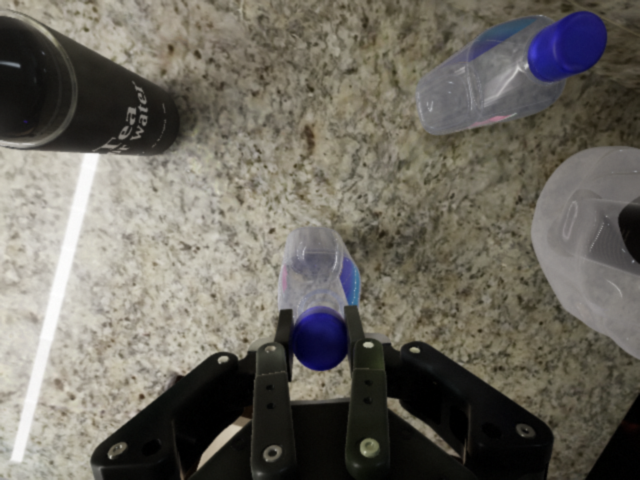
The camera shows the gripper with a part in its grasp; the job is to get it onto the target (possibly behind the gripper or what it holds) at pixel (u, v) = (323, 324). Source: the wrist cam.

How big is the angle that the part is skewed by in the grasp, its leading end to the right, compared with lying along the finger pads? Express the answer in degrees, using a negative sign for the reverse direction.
0
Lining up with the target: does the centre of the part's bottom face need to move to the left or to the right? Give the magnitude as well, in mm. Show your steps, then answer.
Leading end at (320, 332), target at (323, 324)
Gap along the axis ≈ 15.1 mm
Pushed straight on, it lands at (319, 321)
Its miss has a component of 3.9 px to the left
Scale that way ≈ 1.62 px/mm
Offset = 3.9 / 1.62 = 2.4 mm
Answer: right, 2.4 mm
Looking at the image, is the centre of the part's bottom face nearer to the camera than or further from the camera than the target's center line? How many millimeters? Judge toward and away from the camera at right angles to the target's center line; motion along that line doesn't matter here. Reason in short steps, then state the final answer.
Leading end at (320, 332), target at (323, 324)
Gap along the axis ≈ 15.1 mm
Pushed straight on, it lands at (319, 321)
Its miss has a component of 4.1 px nearer to the camera
Scale that way ≈ 1.5 px/mm
Offset = 4.1 / 1.5 = 2.7 mm
Answer: nearer, 2.7 mm
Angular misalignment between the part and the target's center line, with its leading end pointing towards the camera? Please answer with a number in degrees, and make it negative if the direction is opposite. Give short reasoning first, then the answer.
If it were straight, the part would be seen about 28° from end-on
It's seen about 14° from end-on
Its rear end leans 28 - 14 = 14° nearer to the camera, so its leading end points further from the camera
Answer: -14
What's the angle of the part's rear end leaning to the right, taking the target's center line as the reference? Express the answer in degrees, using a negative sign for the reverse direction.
-1
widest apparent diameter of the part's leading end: 54 px
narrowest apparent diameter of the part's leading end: 53 px
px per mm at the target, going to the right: 1.6
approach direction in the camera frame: [-0.05, -0.22, 0.98]
